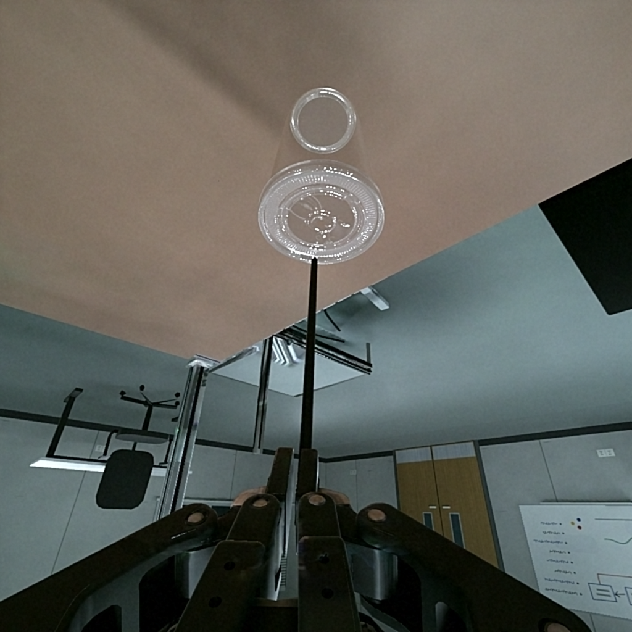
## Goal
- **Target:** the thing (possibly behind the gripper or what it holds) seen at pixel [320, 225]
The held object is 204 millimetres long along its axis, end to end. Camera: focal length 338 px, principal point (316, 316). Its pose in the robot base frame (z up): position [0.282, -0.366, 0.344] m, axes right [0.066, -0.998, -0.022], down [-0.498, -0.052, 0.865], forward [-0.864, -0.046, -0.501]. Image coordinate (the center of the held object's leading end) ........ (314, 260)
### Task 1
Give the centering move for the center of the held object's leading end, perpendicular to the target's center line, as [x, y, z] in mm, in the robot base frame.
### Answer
[28.5, -2.9, 0.0]
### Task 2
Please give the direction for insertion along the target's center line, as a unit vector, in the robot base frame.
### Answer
[0.00, 0.00, -1.00]
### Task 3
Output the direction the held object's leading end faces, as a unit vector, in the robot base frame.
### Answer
[-0.36, -0.02, -0.93]
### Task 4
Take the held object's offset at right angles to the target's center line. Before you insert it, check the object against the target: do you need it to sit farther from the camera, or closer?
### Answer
Closer
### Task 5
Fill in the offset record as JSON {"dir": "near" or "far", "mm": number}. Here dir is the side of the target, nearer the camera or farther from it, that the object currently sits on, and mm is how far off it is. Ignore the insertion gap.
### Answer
{"dir": "far", "mm": 28.3}
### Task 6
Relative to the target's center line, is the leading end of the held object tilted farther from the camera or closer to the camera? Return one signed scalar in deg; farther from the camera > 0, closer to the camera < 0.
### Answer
21.2
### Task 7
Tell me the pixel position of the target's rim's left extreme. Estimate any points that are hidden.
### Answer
(263, 223)
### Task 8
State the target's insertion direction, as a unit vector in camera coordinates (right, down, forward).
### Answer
[0.02, -0.87, 0.50]
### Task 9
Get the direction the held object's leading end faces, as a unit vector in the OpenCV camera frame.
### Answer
[0.02, -0.63, 0.78]
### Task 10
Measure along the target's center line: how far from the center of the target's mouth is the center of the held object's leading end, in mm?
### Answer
13.3 mm
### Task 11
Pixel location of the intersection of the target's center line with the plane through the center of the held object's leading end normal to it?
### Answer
(320, 237)
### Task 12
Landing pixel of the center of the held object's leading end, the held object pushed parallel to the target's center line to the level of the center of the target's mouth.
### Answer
(314, 248)
